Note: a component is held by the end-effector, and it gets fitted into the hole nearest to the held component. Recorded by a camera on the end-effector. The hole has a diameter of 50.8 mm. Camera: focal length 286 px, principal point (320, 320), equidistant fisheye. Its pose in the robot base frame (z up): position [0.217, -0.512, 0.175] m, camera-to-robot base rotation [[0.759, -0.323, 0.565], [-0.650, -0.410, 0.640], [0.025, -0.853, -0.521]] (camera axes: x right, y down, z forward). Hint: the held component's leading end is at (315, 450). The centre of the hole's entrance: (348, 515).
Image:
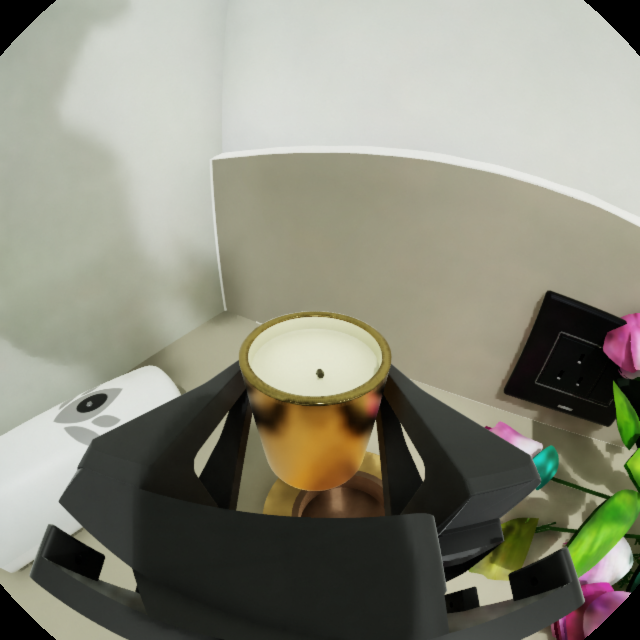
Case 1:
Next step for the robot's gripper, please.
Move the component 21 mm to the right and 22 mm toward the viewer. Then slide it straight in.

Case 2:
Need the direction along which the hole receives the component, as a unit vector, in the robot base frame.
[0.00, 0.00, -1.00]

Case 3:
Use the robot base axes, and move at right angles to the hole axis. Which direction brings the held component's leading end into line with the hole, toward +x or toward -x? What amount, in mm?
3 mm -x

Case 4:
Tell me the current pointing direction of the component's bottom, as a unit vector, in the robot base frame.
[0.00, -0.02, -1.00]

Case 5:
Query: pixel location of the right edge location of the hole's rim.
(396, 518)

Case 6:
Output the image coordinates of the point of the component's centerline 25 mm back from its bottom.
(315, 418)

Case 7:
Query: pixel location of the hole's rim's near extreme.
(342, 560)

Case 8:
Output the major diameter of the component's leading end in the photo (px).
95

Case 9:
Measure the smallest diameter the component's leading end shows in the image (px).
77

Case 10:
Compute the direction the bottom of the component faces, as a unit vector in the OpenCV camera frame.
[-0.01, 0.86, 0.51]

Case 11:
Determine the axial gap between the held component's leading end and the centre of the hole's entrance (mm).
27

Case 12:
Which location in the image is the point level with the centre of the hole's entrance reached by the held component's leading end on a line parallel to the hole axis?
(314, 475)

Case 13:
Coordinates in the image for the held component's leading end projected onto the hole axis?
(354, 495)
